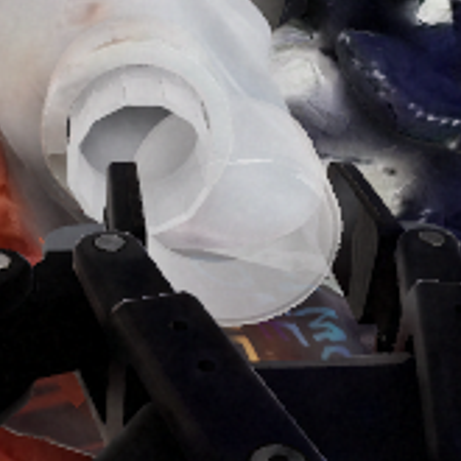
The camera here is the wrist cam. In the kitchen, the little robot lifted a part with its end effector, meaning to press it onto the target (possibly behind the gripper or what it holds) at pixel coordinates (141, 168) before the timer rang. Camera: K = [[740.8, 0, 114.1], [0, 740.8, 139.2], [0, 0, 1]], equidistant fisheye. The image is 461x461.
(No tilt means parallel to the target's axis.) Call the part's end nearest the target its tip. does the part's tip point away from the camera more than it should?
no
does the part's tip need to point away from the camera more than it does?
yes
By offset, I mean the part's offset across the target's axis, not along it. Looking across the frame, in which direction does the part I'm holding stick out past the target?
To the right.
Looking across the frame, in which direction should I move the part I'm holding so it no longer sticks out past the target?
To the left.
